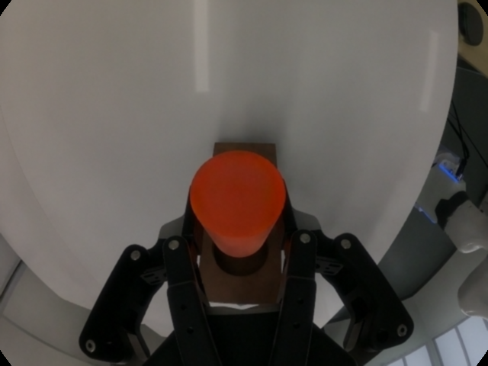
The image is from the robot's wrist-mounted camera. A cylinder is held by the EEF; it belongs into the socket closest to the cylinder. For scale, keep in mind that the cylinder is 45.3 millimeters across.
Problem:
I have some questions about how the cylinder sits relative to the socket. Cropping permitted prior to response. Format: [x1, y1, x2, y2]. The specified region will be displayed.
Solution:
[130, 120, 330, 320]
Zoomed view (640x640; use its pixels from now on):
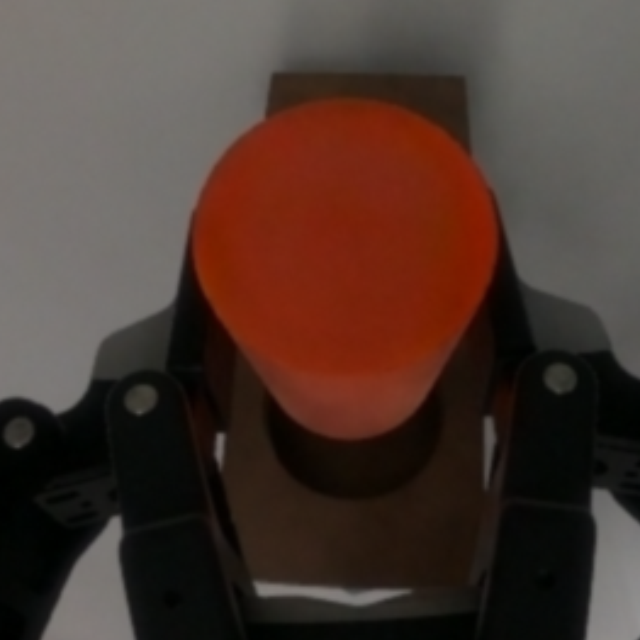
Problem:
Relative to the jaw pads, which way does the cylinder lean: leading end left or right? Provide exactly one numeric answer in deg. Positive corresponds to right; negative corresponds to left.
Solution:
-1
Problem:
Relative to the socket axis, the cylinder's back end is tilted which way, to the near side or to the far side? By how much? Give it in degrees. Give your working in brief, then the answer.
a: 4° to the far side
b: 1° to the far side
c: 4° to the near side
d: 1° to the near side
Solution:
If it were straight, the cylinder would be seen about 18° from end-on
It's seen about 14° from end-on
Its back end leans 18 - 14 = 4° to the near side, so its leading end points to the far side
Answer: c
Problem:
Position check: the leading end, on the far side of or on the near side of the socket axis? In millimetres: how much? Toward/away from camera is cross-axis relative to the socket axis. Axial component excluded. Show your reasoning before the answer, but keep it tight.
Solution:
Leading end at (350, 353), socket at (353, 409)
Gap along the axis ≈ 2.6 mm
Pushed straight in, it lands at (350, 356)
Its miss has a component of 53.1 px to the far side
Scale that way ≈ 3.67 px/mm
Offset = 53.1 / 3.67 = 14.5 mm
Answer: 14.5 mm to the far side
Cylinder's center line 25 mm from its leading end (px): (348, 327)
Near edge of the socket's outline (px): (363, 499)
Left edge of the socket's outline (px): (262, 417)
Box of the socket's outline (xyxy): [262, 324, 445, 499]
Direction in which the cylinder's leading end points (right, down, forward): [-0.01, 0.45, 0.89]
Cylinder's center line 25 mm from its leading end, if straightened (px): (346, 320)
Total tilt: 4°
